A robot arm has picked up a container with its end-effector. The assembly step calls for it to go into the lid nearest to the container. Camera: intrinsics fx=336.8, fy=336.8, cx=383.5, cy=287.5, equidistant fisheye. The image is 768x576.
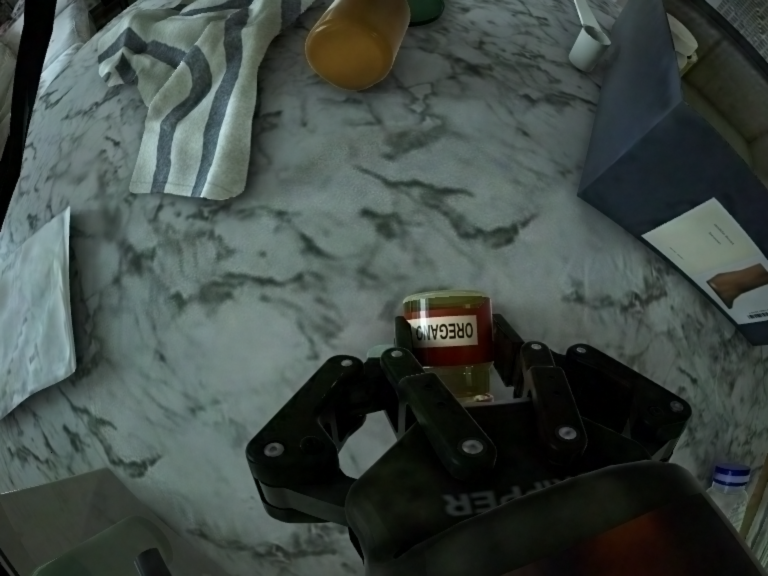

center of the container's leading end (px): (450, 392)
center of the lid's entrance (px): (450, 397)
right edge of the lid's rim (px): (490, 395)
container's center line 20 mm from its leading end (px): (448, 352)
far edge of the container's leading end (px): (450, 386)
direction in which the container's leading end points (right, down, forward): [0.04, 0.99, -0.16]
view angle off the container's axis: 81 deg
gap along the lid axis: 3 mm
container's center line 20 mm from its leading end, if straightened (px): (449, 352)
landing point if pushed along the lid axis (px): (450, 398)
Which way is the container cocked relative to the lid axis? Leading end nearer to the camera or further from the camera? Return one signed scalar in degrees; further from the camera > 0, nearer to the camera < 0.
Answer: +2
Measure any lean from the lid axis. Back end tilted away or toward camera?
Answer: toward
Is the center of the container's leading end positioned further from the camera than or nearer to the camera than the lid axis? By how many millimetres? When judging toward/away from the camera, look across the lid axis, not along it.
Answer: Hard to tell from this view: probably between 15 mm nearer and 0 mm. A closer look or another angle would help.
